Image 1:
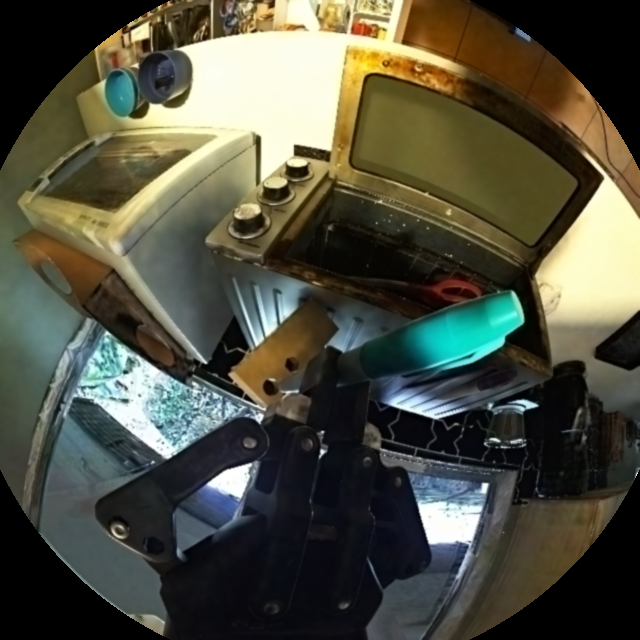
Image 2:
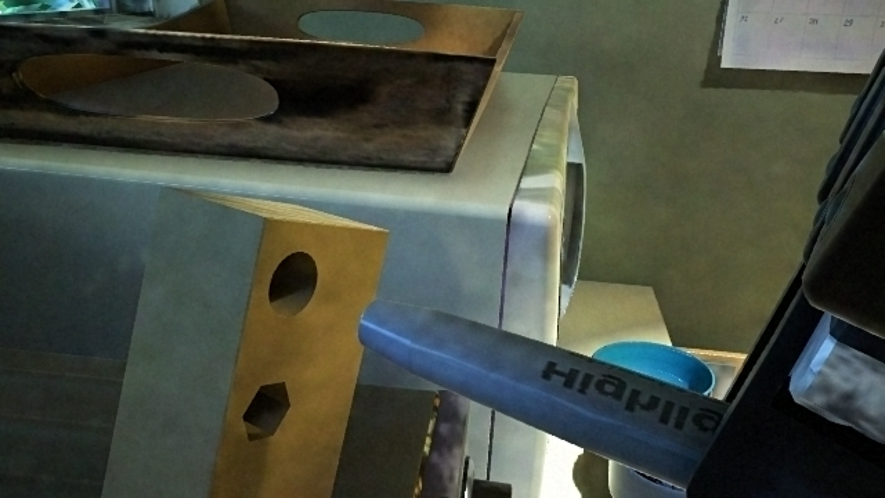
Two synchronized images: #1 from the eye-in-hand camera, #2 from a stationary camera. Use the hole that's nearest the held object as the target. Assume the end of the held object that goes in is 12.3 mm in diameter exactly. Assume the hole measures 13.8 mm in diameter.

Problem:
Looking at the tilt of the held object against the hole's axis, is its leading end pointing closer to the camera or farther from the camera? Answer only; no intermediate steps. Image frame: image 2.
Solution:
closer

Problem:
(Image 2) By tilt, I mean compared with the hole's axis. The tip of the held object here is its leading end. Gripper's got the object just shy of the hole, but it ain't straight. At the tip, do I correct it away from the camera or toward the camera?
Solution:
Away

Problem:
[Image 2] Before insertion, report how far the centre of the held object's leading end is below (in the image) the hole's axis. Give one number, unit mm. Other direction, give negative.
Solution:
1.7

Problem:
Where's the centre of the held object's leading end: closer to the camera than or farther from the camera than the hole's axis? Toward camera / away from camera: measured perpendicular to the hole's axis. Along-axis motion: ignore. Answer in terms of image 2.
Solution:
closer

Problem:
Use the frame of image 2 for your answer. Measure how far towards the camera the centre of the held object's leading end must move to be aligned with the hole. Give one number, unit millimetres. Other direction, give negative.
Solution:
-1.1

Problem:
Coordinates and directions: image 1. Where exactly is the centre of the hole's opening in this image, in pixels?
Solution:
x=271, y=387

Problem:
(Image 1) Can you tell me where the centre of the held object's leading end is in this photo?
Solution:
x=283, y=386

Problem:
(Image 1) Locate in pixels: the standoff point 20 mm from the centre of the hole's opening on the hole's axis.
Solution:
x=280, y=386

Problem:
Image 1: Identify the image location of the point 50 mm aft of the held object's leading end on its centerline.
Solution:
x=315, y=377

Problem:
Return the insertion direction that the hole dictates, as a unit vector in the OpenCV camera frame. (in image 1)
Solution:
[-0.50, 0.27, 0.82]

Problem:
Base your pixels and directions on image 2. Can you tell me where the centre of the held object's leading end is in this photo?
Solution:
x=371, y=322

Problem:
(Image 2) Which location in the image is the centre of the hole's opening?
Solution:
x=294, y=284

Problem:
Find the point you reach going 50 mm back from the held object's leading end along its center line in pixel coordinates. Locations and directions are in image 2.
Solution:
x=634, y=419

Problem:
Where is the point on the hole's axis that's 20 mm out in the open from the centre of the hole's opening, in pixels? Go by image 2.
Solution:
x=371, y=312

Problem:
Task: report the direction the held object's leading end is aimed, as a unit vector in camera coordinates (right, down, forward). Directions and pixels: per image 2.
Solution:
[-0.86, -0.26, 0.45]

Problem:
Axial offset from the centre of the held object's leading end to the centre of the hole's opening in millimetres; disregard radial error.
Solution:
21.7 mm

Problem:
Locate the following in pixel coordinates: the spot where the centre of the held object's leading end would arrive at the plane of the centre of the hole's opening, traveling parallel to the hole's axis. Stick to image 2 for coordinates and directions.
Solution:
x=287, y=291

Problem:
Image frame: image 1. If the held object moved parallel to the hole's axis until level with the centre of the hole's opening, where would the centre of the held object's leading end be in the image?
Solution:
x=273, y=387

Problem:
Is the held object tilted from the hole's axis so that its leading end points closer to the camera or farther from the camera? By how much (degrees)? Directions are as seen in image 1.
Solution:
farther, 1°
